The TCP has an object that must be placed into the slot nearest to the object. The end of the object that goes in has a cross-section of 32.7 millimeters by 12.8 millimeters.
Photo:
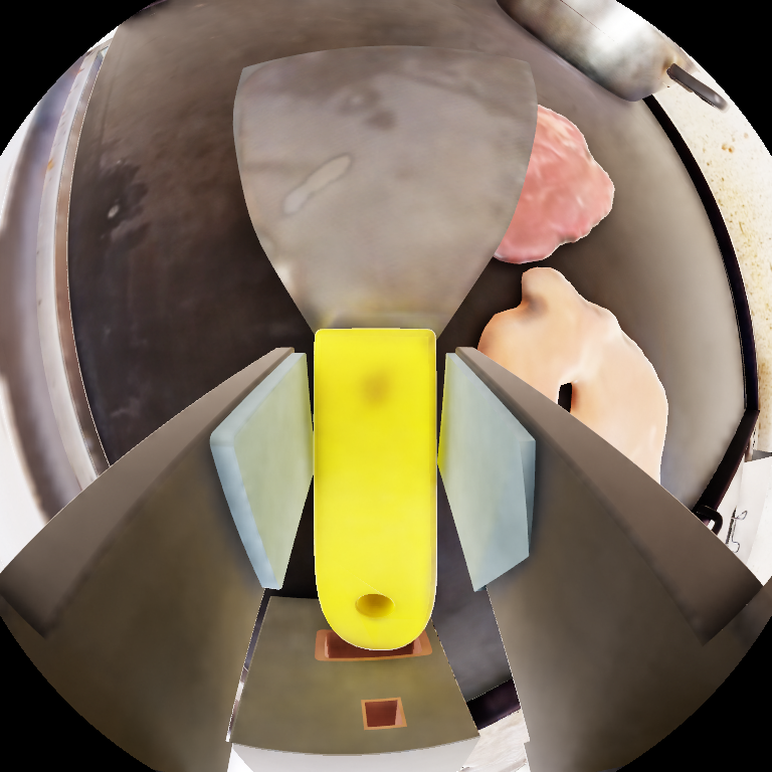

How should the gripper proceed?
Tilt the object's tail end 7° farther from the camera, pivoting on its leading end. Twist it 10° counterclockwise, as seen from its tail end. Move the object 1.7 mm left and 0.9 mm farther from the camera. Then push it straight in.
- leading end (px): [377, 638]
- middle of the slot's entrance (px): [372, 644]
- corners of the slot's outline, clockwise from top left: [325, 632], [415, 628], [423, 652], [324, 657]
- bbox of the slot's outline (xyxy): [324, 628, 423, 657]
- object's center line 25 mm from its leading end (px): [377, 592]
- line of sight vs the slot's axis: 41°
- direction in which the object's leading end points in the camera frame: [-0.01, 0.99, 0.13]
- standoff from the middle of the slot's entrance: 4.4 mm
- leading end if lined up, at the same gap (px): [372, 636]
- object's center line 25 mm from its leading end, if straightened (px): [378, 586]
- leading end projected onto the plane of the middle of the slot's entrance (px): [377, 645]
